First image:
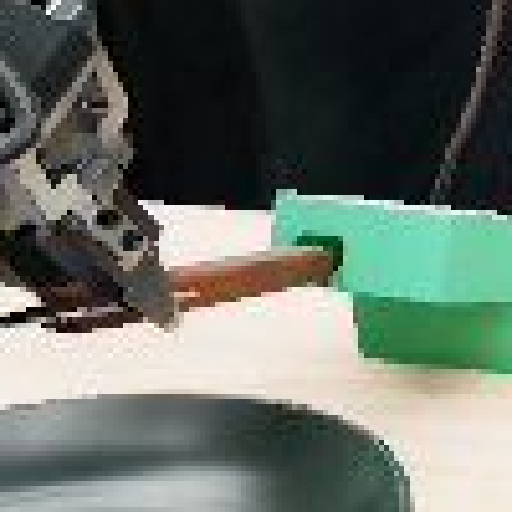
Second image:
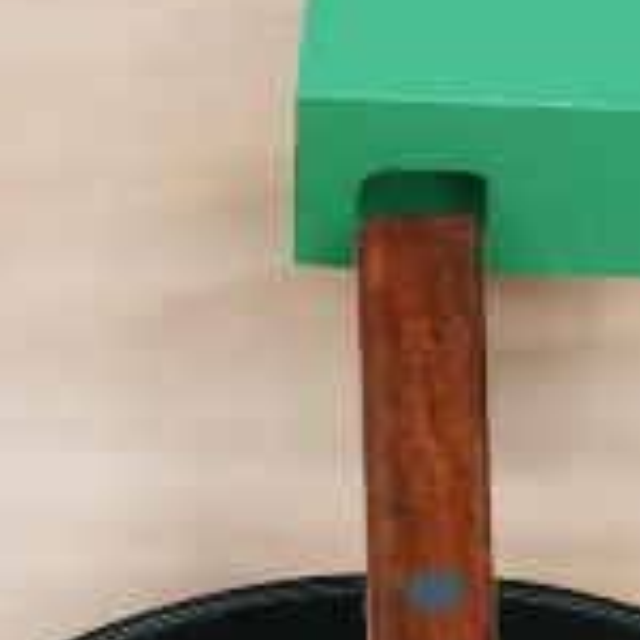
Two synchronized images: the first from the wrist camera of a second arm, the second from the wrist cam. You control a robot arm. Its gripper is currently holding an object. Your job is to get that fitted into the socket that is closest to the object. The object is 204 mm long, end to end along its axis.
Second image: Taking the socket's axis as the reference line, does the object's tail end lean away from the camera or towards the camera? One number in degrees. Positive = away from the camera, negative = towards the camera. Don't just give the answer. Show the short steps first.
If it were straight, the object would be seen about 38° from end-on
It's seen about 46° from end-on
Its tail end leans 46 - 38 = 8° away from the camera, so its leading end points towards the camera
So: 8
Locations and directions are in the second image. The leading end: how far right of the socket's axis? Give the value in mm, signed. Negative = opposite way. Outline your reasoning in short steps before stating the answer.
Leading end at (419, 237), socket at (422, 205)
Gap along the axis ≈ 2.7 mm
Pushed straight in, it lands at (419, 225)
Its miss has a component of 2.8 px left
Scale that way ≈ 7.36 px/mm
Offset = 2.8 / 7.36 = 0.4 mm
So: -0.4
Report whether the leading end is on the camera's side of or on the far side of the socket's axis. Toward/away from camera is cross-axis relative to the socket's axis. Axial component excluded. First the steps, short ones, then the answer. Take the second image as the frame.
The second image: leading end at (419, 237), socket at (422, 205)
The first image: leading end at (309, 262), socket at (317, 251)
Let g be the gap along the axis, d the offset away from the second image's camera, and s the offset to the right in the second image
s ≈ -0.4 mm
In the second image it looks 4.4 mm out along the axis: 0.6 g + 0.8 d = 4.4
In the first image it looks 3.4 mm across the axis (down is positive): 1.0 d + 0.05 s = 3.4
Solving: g = 2.8 mm, d = 3.4 mm
So: Far side
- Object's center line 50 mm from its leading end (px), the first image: (194, 285)
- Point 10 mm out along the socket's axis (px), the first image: (296, 251)
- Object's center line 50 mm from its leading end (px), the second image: (428, 538)
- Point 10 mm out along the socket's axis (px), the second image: (421, 250)
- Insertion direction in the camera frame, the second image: [0.00, -0.59, 0.81]
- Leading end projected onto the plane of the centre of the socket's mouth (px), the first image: (315, 262)
